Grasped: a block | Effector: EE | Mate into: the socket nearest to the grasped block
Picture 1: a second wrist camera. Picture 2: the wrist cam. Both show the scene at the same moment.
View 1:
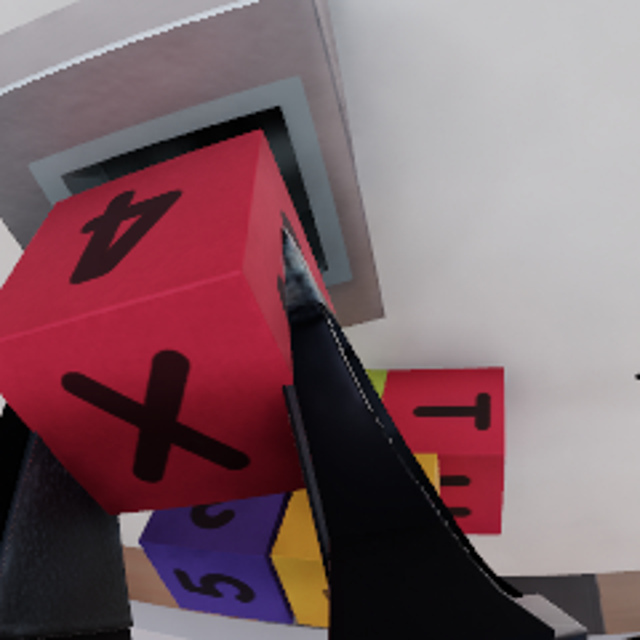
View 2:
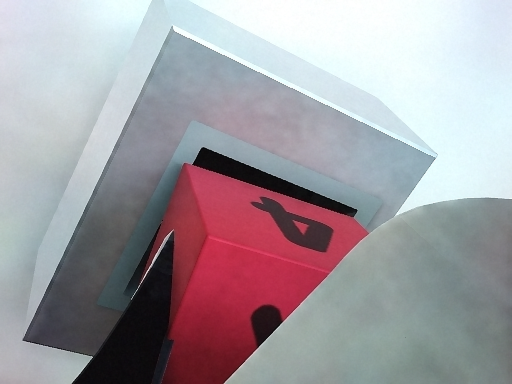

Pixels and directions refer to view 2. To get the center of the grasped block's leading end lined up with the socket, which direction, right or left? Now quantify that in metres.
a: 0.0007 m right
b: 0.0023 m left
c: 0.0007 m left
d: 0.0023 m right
d
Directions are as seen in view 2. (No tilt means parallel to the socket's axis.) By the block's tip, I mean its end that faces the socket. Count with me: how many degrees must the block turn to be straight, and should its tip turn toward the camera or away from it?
12 degrees, toward the camera.
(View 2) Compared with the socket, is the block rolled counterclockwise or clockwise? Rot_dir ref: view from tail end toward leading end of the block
counterclockwise
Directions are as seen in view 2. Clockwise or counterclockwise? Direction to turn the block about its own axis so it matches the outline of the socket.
clockwise
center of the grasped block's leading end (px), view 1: [198, 257]
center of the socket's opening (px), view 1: [204, 225]
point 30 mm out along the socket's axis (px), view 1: [208, 318]
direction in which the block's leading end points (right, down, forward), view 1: [0.09, -0.61, 0.79]
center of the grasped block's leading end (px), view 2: [239, 273]
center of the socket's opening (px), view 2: [241, 252]
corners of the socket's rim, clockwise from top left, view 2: [202, 146], [358, 210], [272, 336], [122, 294]
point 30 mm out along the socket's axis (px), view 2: [264, 322]
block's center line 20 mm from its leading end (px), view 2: [253, 308]
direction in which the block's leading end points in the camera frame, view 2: [-0.20, -0.30, 0.93]
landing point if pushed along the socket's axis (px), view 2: [233, 253]
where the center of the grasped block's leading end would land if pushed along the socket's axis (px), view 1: [197, 231]
